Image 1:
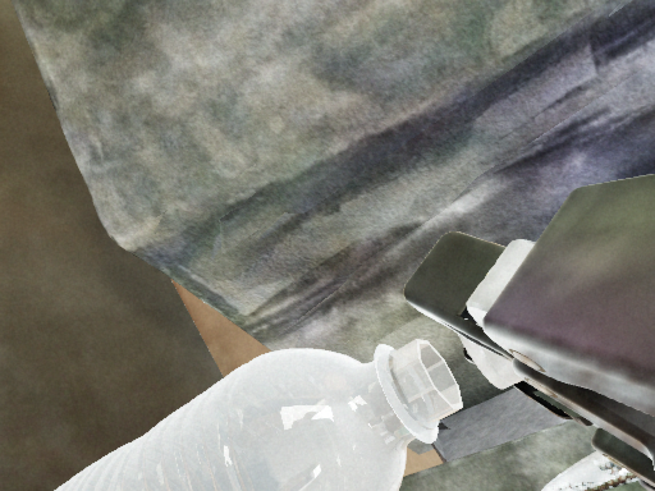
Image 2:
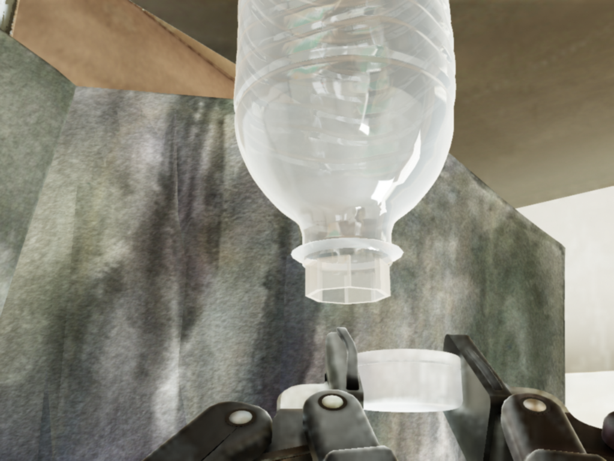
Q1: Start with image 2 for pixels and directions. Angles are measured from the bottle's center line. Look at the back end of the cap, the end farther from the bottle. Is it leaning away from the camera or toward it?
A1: Toward it

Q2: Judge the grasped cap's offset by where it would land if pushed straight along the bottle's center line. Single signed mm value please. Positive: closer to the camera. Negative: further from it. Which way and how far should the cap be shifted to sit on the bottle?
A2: -3

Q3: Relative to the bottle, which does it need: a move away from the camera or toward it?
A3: away

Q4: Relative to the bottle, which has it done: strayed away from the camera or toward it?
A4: toward

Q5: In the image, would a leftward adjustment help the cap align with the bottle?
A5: Yes
